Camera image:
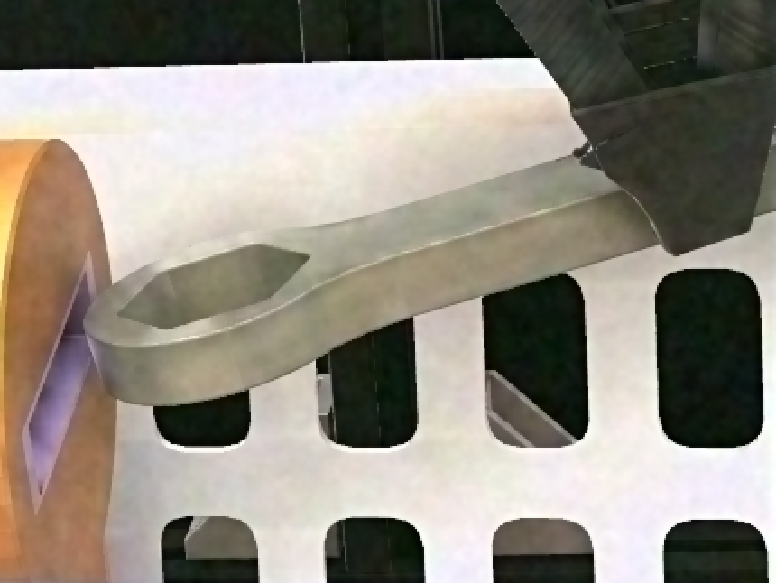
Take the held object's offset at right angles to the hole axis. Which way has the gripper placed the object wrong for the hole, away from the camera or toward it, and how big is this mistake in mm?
Away from the camera, 8.3 mm.
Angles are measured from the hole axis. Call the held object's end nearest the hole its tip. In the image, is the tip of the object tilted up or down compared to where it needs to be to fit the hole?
down
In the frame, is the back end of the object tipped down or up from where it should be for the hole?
up
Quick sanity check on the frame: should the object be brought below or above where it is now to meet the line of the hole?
Below
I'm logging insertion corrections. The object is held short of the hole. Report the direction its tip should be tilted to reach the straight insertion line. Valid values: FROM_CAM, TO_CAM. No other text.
FROM_CAM
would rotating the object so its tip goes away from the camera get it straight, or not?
yes
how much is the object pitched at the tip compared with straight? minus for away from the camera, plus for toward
+8°
